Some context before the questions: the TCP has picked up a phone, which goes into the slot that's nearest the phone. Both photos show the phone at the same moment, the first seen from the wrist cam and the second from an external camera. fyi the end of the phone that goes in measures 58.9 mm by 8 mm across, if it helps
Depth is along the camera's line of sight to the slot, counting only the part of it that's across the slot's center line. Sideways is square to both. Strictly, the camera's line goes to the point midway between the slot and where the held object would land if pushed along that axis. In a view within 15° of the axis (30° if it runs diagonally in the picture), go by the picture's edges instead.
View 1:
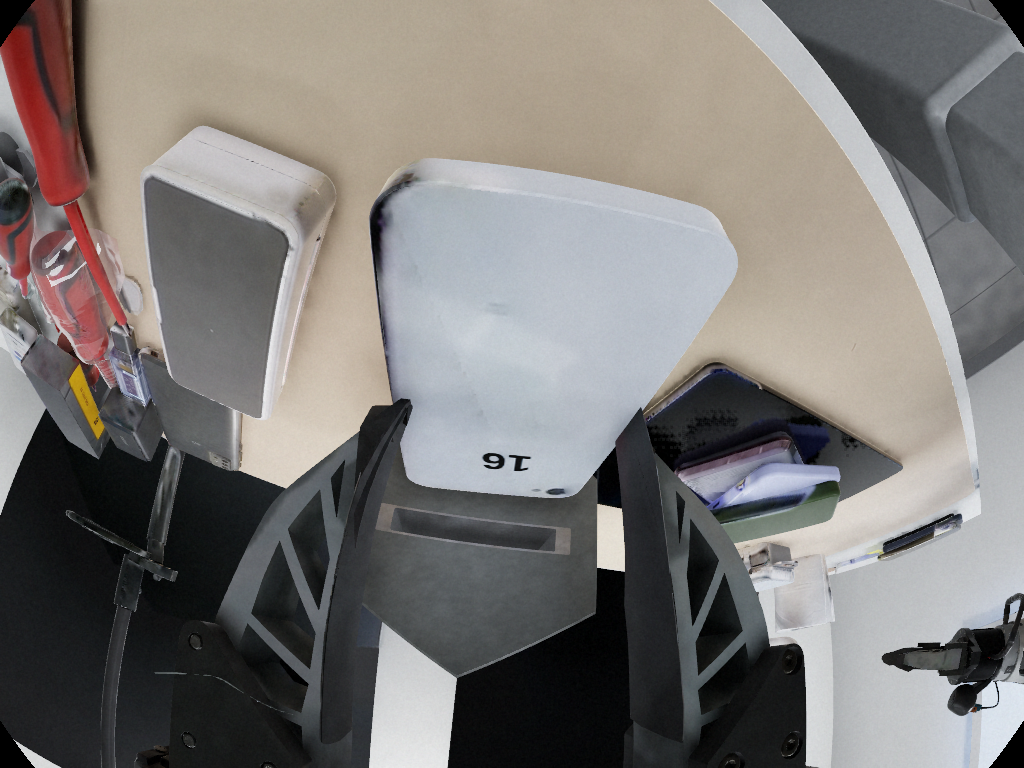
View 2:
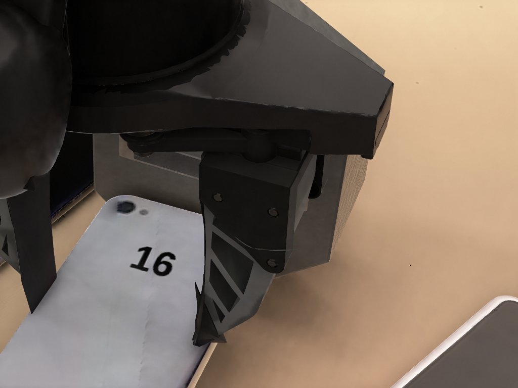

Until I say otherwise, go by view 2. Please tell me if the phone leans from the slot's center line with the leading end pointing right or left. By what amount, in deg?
Right, 1°

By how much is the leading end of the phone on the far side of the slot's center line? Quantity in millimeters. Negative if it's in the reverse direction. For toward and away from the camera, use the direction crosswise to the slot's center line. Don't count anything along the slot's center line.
16.3

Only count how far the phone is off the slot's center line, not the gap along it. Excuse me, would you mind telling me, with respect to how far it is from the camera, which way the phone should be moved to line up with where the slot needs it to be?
Nearer the camera

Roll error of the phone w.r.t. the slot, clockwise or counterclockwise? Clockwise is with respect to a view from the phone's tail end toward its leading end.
Counterclockwise

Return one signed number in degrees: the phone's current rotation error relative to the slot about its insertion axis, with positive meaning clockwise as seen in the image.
-3

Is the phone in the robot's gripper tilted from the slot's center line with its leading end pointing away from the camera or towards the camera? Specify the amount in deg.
0°

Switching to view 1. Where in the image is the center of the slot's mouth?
(473, 531)

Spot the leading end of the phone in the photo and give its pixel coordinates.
(491, 483)

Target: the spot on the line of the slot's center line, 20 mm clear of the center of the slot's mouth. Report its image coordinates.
(476, 514)

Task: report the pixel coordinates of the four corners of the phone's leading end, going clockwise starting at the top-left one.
(421, 465), (561, 478), (562, 499), (418, 486)

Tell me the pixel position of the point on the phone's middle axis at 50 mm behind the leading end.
(511, 411)

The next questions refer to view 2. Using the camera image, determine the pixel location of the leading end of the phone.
(190, 218)

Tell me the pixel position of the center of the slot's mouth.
(212, 172)

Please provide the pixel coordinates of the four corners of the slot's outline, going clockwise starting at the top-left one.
(133, 140), (294, 187), (291, 205), (133, 158)

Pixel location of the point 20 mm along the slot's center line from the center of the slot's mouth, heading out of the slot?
(191, 209)

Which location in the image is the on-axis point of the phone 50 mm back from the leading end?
(131, 316)

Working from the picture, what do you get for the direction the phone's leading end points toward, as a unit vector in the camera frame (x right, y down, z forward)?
[0.34, -0.62, 0.71]

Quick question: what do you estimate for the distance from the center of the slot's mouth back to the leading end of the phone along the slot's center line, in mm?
9.2 mm

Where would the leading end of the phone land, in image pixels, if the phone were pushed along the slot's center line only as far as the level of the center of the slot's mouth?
(199, 201)

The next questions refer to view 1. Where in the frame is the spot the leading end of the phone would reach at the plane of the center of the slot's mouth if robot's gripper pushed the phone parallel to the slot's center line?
(489, 492)

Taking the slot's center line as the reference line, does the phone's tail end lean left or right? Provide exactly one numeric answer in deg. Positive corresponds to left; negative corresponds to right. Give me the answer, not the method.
-1
